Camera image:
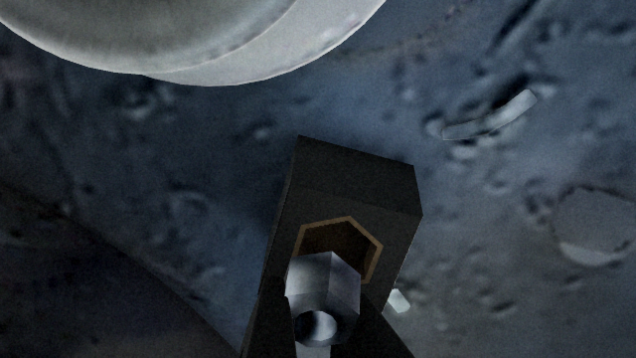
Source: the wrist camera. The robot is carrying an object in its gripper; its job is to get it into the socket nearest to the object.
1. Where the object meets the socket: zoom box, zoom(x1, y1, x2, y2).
zoom(210, 158, 410, 358)
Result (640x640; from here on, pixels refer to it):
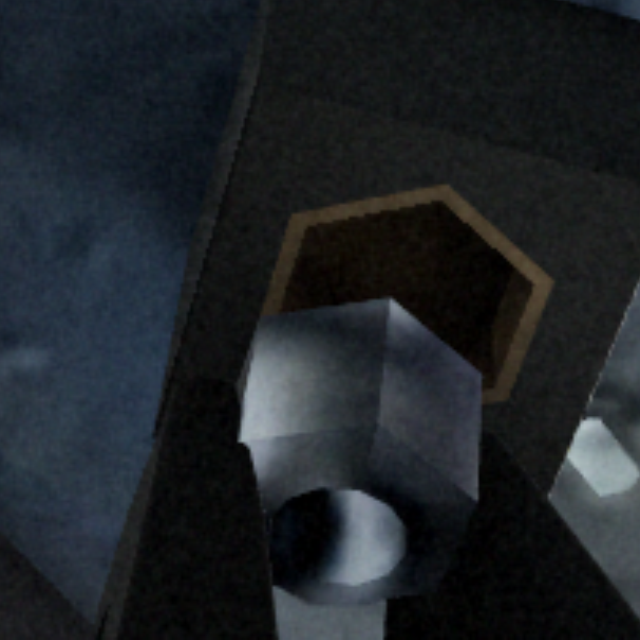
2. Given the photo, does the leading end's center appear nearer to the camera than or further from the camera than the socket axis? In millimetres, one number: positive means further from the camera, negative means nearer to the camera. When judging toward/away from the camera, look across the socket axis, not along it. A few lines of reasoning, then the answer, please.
Leading end at [354, 391], socket at [402, 309]
Gap along the axis ≈ 9.0 mm
Pushed straight in, it lands at [359, 309]
Its miss has a component of 2.8 px further from the camera
Scale that way ≈ 11.97 px/mm
Offset = 2.8 / 11.97 = 0.2 mm
Answer: 0.2
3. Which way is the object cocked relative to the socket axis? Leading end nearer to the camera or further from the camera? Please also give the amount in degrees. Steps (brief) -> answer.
Leading end at [354, 391]
10 mm back along its center line: [341, 507]
If it were straight, that would be at [347, 494]
The difference has a component of 14.1 px further from the camera
At about 12.79 px/mm, that's 14.1 / 12.79 = 1.1 mm
Its back end leans asin(1.1 / 10) = 6° that way, so its leading end points nearer to the camera
Answer: 6° nearer
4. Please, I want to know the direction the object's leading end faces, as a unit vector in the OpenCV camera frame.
[0.08, -0.57, 0.82]
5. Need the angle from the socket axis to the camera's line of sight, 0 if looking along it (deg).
36
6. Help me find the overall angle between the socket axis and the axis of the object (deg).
7
